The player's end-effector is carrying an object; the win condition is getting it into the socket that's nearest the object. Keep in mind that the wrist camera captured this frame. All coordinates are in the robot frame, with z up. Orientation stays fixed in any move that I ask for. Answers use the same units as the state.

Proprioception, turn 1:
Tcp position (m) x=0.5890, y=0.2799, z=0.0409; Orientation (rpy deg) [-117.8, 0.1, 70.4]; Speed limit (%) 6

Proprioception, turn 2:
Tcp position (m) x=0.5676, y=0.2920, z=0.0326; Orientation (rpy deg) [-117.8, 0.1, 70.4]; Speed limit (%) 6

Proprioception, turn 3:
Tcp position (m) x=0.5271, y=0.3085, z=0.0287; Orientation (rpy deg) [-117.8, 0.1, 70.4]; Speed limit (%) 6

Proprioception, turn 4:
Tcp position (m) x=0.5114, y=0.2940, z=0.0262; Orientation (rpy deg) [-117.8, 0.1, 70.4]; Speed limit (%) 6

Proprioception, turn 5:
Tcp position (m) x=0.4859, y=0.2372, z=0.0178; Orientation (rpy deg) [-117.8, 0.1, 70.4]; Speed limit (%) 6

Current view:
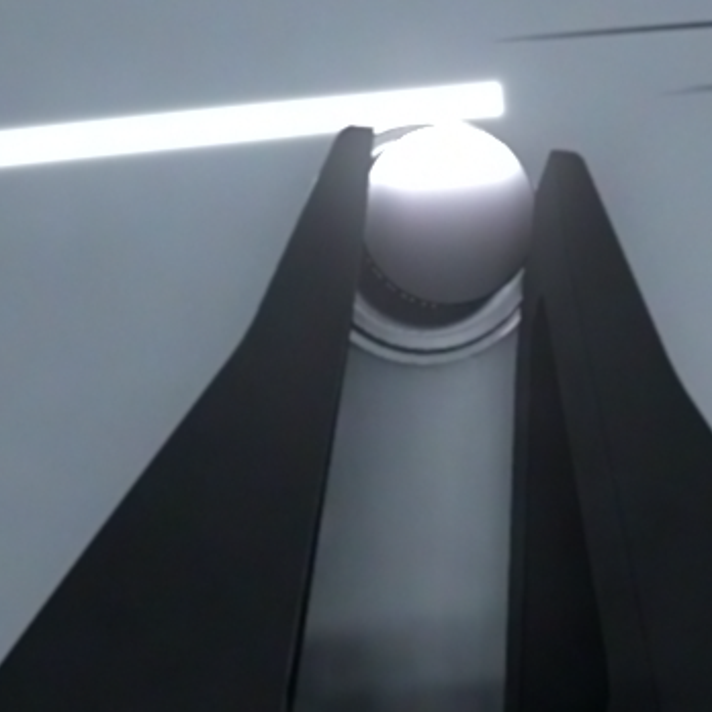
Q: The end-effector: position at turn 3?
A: x=0.5271, y=0.3085, z=0.0287

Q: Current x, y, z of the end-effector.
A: x=0.4859, y=0.2372, z=0.0178

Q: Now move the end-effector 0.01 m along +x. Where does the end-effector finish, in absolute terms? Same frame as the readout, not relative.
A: x=0.4959, y=0.2372, z=0.0178
